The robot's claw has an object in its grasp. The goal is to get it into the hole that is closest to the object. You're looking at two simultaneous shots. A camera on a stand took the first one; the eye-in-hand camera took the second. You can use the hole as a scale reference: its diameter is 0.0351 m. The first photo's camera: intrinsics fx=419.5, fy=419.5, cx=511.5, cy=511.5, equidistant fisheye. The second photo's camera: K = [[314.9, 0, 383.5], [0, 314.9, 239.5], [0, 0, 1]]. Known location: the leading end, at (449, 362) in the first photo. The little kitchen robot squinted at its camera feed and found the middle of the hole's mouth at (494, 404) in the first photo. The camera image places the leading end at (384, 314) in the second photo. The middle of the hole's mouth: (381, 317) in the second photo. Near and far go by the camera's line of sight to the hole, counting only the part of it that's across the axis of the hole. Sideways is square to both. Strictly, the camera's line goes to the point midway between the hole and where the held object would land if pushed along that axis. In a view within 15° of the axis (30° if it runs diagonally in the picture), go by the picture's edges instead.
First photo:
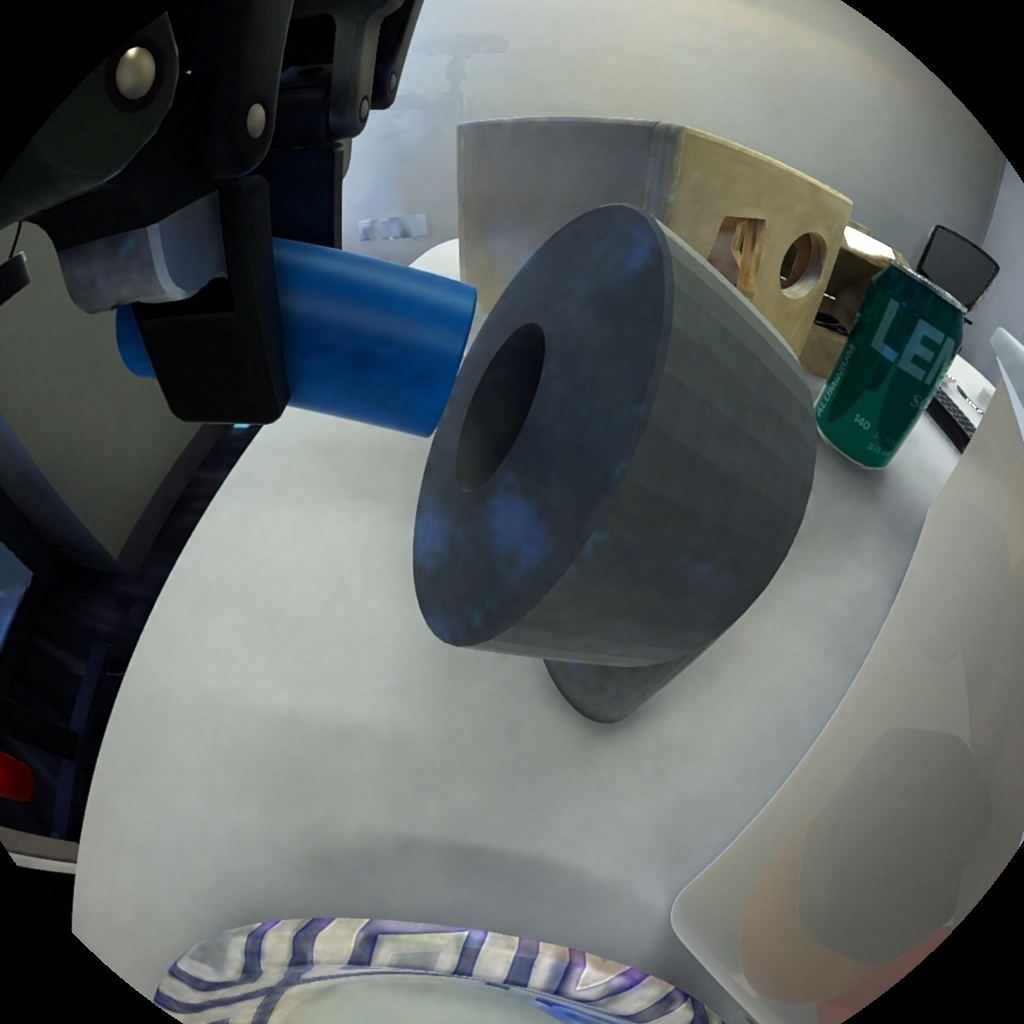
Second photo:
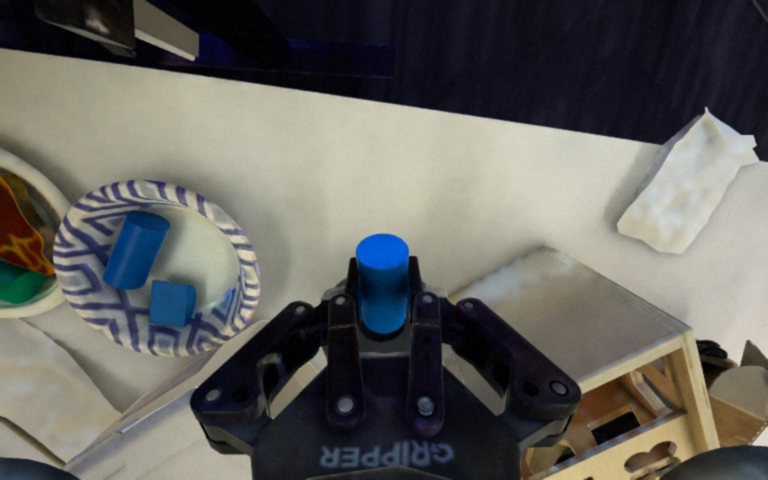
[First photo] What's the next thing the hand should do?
Swing the object's rear end 6° up in the image and 3° toward the camera, pivoting on its leading end. Move the object 4.2 mm down in the image. Then slide it straight in.
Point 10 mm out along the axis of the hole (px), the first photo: (446, 385)
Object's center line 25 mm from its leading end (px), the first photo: (318, 328)
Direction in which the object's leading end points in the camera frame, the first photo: [0.92, 0.20, 0.34]
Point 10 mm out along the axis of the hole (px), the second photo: (381, 310)
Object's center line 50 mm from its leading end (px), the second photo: (382, 262)
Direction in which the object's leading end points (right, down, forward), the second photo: [0.02, 0.75, 0.66]
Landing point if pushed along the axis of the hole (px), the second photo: (384, 322)
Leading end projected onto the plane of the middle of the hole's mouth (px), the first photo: (503, 385)
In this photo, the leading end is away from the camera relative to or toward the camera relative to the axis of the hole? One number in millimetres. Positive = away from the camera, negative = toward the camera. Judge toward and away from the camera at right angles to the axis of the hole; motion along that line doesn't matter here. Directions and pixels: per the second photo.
-3.8
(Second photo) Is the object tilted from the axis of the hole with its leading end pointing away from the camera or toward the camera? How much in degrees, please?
Toward, 7°
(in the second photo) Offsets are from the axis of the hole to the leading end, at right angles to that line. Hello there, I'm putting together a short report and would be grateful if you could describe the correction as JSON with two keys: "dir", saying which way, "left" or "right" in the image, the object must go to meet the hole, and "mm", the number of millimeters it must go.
{"dir": "left", "mm": 1.9}
